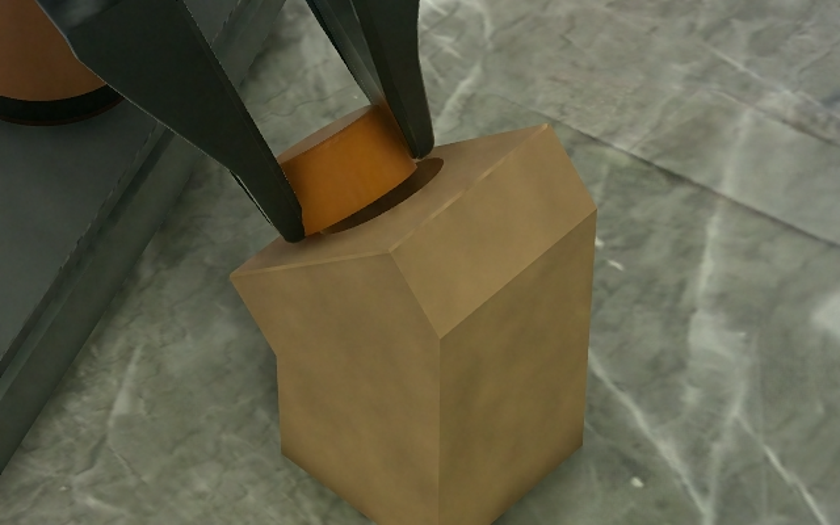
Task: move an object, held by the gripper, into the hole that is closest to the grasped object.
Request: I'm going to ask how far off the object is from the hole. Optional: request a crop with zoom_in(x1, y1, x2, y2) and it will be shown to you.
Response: zoom_in(190, 30, 500, 340)
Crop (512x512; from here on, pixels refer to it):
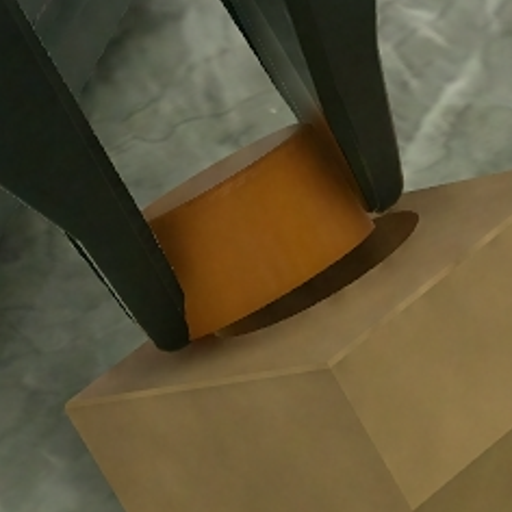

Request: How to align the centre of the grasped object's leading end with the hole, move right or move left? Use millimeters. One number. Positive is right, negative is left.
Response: 4.8

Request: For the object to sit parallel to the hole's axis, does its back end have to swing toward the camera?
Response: yes

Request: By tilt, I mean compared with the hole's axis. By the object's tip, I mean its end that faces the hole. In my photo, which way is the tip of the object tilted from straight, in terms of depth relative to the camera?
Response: Toward the camera
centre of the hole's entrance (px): (315, 273)
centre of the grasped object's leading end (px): (276, 282)
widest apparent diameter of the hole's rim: 236 px
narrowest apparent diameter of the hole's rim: 52 px
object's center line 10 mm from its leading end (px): (235, 213)
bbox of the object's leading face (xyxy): [179, 223, 374, 341]
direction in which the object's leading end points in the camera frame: [0.50, 0.85, 0.16]
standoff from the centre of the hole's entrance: 1.6 mm
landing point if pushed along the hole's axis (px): (282, 293)
